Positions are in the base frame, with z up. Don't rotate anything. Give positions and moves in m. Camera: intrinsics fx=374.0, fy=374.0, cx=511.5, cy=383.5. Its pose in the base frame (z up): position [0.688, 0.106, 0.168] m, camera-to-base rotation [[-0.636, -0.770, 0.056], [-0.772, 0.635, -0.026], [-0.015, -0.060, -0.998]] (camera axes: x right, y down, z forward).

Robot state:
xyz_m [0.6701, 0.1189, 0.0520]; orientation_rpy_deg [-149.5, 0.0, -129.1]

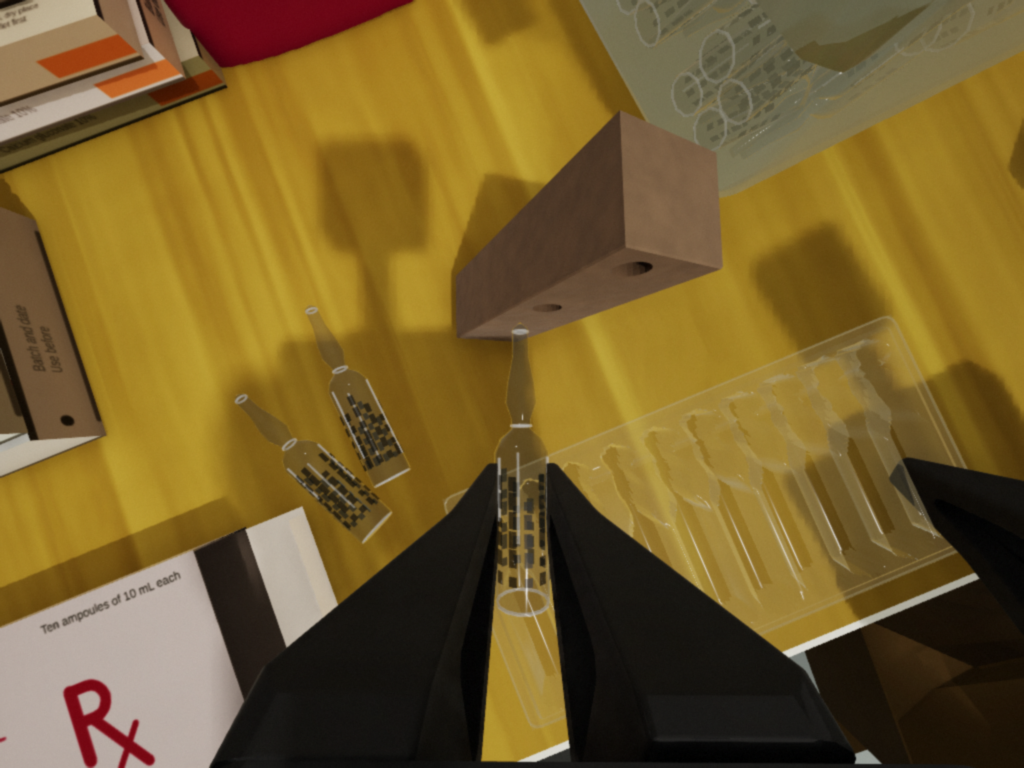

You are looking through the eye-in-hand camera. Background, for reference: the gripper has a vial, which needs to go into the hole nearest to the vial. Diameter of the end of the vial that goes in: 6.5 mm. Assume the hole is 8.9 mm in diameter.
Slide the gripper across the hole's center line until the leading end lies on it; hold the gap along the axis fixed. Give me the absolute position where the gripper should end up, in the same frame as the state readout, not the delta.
[0.6651, 0.1126, 0.0570]
